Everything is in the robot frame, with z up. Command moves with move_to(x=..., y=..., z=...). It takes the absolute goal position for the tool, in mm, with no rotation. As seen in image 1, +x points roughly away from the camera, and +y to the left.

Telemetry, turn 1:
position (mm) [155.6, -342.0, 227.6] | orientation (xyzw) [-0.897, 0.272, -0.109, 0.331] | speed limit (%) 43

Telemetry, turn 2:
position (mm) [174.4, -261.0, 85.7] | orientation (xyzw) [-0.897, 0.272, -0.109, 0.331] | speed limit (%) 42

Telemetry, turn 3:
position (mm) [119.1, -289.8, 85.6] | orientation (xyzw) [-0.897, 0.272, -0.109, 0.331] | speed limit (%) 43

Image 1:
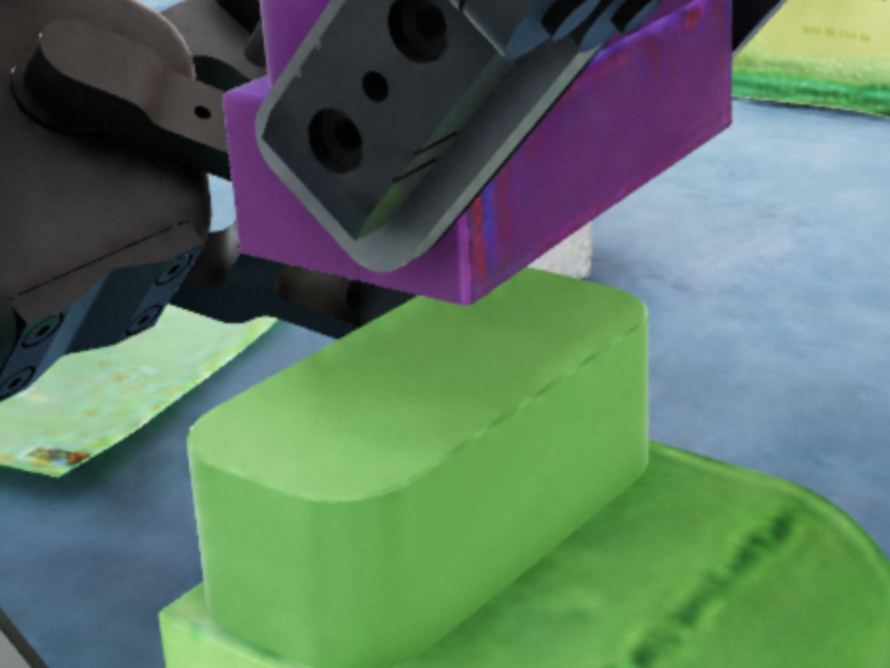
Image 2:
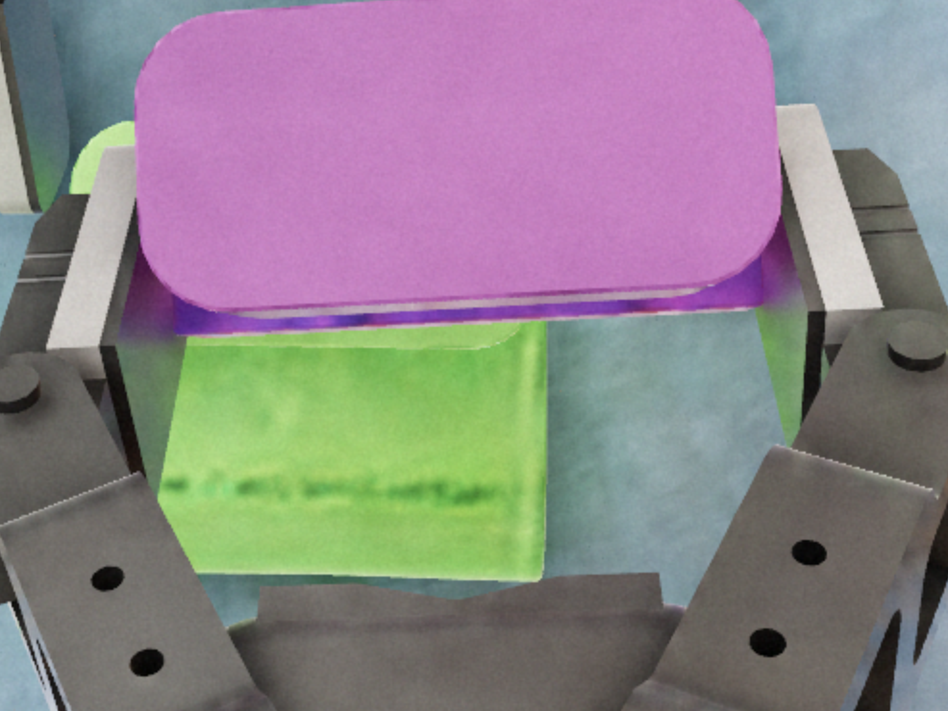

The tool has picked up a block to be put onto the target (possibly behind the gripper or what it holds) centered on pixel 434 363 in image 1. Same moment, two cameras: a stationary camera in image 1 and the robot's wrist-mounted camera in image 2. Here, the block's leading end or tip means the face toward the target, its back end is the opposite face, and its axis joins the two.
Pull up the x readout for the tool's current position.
119.1
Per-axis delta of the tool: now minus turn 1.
[-36.5, 52.2, -142.0]
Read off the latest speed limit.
43%
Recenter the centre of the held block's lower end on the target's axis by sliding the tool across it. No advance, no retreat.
move_to(x=100.3, y=-280.5, z=85.6)
